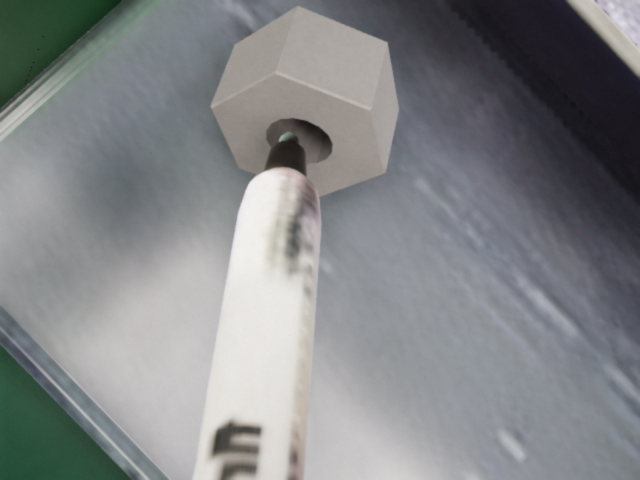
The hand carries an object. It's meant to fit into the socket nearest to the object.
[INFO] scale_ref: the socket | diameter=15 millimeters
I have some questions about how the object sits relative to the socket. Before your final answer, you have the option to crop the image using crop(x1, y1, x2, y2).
crop(200, 80, 440, 320)
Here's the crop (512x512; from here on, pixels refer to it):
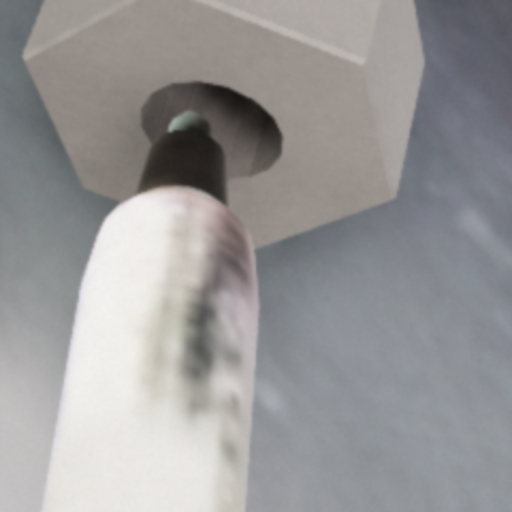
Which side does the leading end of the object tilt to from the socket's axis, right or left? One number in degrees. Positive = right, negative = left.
-7
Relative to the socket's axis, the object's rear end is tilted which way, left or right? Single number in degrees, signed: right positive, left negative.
7
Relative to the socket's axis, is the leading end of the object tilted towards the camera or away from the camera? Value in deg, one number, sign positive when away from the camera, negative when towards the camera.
12
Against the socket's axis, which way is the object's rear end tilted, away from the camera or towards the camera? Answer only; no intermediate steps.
towards
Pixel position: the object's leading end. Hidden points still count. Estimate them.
(191, 117)
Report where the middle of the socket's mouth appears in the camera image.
(211, 132)
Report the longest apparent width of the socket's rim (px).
145 px
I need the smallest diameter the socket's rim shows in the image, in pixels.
90 px
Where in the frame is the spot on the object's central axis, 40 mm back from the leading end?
(155, 421)
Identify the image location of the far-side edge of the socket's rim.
(198, 173)
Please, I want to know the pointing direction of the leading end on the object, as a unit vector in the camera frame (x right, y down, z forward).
[0.05, -0.74, 0.67]
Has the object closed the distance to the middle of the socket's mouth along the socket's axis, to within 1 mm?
yes
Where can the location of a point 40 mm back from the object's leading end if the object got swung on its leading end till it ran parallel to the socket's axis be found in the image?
(87, 455)
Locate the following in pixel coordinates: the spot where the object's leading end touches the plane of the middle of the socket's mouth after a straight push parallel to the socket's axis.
(193, 113)
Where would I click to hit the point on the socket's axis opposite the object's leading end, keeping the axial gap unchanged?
(210, 136)
